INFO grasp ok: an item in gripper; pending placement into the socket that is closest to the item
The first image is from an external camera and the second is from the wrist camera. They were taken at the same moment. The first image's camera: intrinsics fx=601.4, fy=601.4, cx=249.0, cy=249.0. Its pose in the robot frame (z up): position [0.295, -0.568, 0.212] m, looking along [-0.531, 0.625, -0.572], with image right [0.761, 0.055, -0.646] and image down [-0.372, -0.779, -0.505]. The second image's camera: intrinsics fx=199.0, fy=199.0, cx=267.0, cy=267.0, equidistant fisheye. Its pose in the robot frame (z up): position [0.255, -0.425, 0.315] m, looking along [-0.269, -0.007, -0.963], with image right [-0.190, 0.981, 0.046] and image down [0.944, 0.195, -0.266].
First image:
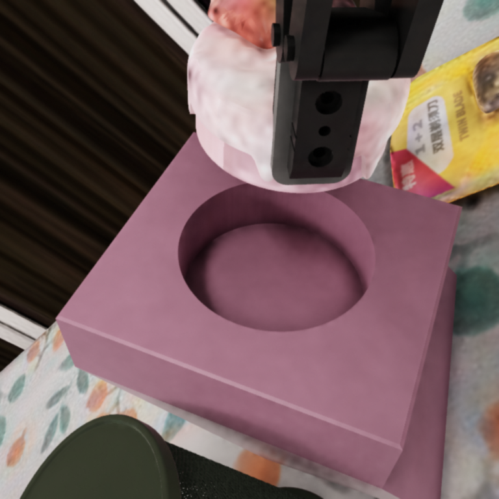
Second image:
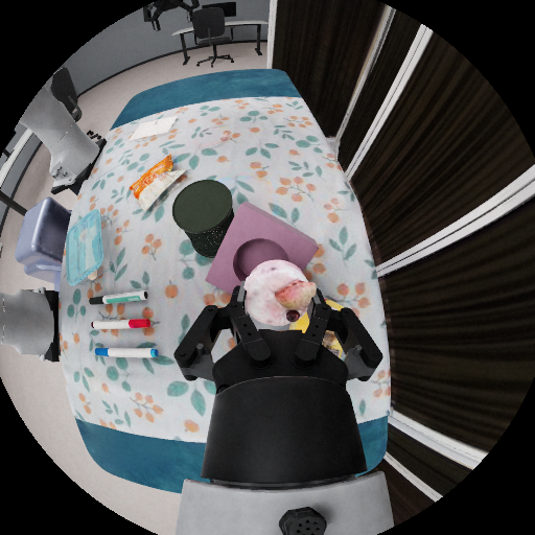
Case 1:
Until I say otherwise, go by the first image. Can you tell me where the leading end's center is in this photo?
[290, 131]
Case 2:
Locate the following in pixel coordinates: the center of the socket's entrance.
[276, 248]
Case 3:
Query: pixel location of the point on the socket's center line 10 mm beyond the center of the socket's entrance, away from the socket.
[278, 229]
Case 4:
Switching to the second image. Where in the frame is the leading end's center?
[277, 285]
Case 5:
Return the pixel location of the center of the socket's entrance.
[261, 266]
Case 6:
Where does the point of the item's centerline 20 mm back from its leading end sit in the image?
[276, 296]
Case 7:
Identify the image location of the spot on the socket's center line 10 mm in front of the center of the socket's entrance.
[260, 269]
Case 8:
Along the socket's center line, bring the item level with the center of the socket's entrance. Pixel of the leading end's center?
[277, 270]
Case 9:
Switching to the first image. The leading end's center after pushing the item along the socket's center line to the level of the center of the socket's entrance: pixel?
[283, 206]
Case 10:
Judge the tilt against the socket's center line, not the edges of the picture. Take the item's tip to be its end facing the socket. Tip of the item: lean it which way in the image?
Right
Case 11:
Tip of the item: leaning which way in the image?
Left
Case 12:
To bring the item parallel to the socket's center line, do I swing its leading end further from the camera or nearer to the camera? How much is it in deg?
1.1 deg further
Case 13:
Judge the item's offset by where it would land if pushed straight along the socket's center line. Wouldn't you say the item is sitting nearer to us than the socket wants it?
No
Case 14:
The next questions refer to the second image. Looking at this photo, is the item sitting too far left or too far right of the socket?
It's sitting too far right.
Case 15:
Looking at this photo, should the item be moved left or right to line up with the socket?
It should be moved left.
